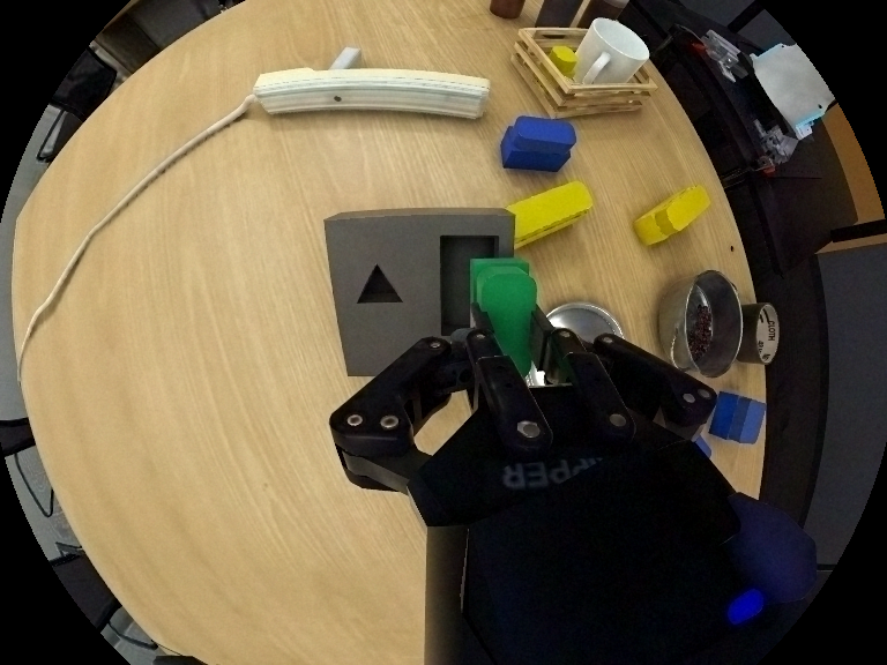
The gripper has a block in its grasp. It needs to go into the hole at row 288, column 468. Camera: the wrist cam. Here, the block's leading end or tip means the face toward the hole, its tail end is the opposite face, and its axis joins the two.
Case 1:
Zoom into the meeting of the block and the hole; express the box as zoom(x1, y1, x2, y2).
zoom(360, 170, 610, 420)
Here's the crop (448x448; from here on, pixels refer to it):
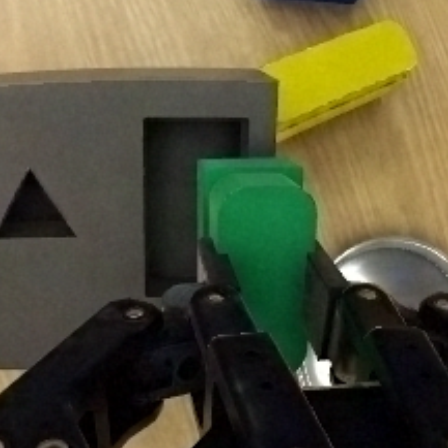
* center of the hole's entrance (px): [194, 212]
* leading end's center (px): [242, 247]
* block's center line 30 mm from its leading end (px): [259, 278]
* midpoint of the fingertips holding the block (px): [255, 264]
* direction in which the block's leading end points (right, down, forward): [-0.01, -0.38, 0.93]
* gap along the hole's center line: 5.6 mm
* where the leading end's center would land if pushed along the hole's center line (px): [240, 241]

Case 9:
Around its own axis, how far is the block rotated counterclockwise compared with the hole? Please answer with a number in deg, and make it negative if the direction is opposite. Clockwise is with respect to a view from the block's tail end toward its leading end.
2

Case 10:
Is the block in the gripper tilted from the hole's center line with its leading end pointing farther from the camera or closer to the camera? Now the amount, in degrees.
farther, 5 degrees

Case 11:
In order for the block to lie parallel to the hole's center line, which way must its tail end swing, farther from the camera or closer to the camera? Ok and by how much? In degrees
farther, 5 degrees

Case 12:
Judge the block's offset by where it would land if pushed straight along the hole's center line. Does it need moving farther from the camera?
No.

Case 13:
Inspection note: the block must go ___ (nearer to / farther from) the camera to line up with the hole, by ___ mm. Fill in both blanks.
Nearer to, 16.0 mm

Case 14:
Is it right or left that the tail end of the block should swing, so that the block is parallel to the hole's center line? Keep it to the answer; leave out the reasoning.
left

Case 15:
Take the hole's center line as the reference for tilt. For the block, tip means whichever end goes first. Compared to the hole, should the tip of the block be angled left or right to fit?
Right.
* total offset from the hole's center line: 20.0 mm
